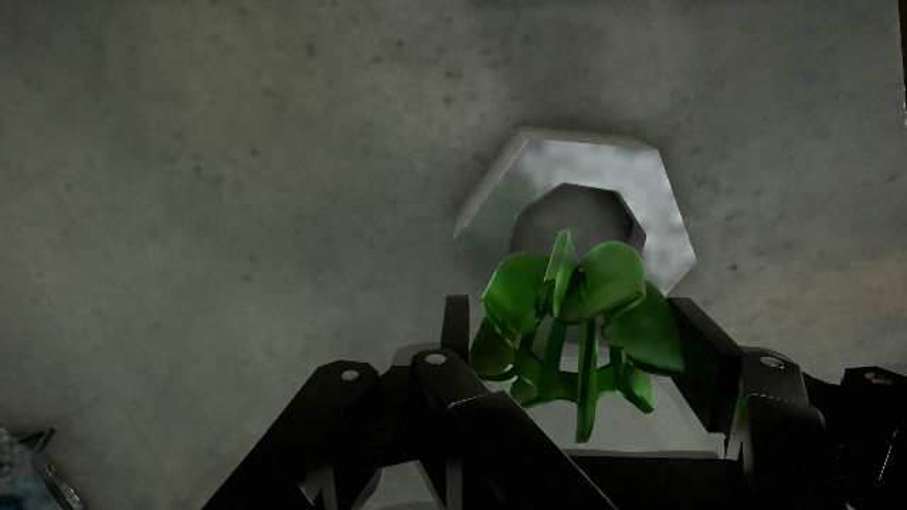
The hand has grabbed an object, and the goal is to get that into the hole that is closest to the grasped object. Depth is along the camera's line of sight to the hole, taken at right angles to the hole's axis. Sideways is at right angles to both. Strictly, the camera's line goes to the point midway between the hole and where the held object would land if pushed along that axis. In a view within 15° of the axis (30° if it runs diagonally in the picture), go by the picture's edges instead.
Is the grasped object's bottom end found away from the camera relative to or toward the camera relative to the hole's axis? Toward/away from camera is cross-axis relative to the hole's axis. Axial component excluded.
Away
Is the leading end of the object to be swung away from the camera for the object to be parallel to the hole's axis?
Yes
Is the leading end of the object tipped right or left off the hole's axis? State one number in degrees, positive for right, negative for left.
18
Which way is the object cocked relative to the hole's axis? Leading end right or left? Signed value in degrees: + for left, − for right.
-18
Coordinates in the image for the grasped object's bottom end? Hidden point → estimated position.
(580, 269)
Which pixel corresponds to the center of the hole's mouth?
(574, 250)
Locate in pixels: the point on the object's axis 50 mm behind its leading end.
(566, 369)
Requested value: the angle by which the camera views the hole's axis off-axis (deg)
22°
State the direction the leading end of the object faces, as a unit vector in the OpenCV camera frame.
[0.27, -0.53, 0.80]
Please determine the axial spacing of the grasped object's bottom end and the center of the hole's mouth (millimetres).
12.9 mm
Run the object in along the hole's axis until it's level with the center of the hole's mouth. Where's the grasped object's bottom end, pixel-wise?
(574, 257)
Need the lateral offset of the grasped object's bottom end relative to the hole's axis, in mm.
2.5 mm
